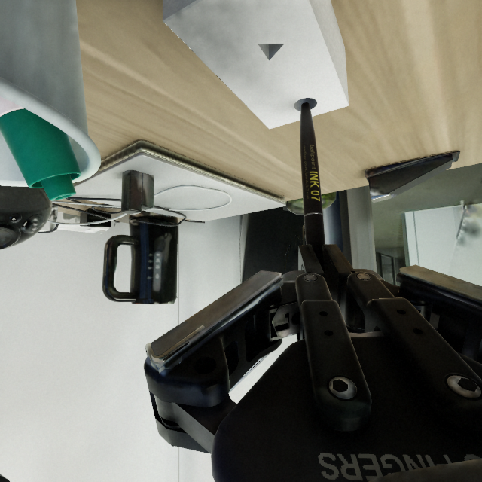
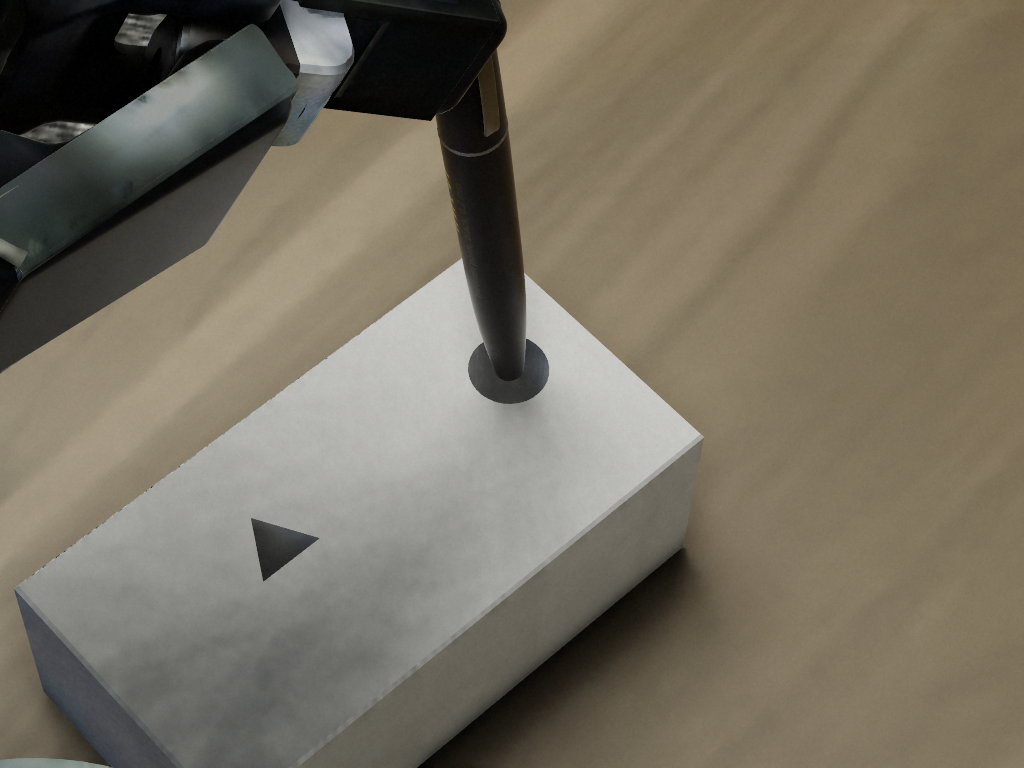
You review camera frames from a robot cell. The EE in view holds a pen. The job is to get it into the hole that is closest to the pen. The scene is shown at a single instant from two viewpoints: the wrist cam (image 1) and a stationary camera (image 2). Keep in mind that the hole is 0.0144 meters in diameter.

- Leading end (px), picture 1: (305, 105)
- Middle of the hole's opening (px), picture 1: (305, 104)
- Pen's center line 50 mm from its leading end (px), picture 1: (310, 178)
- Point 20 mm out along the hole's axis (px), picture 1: (306, 134)
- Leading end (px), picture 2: (509, 368)
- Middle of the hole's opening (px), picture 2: (508, 369)
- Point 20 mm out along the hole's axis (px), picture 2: (512, 307)
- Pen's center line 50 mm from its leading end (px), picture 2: (485, 212)
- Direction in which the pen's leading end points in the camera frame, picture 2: [0.07, 0.49, 0.87]
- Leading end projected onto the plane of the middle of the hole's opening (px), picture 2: (509, 369)
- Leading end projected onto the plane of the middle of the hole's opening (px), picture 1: (305, 104)
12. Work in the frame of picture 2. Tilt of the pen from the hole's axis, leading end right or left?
Right
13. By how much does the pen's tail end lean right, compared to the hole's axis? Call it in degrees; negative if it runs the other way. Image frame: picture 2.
-6
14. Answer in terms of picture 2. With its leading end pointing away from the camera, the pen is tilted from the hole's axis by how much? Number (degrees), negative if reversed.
2
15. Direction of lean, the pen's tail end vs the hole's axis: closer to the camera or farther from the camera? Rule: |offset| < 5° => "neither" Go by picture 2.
neither
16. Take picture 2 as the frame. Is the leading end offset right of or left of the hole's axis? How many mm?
Right, 0.1 mm
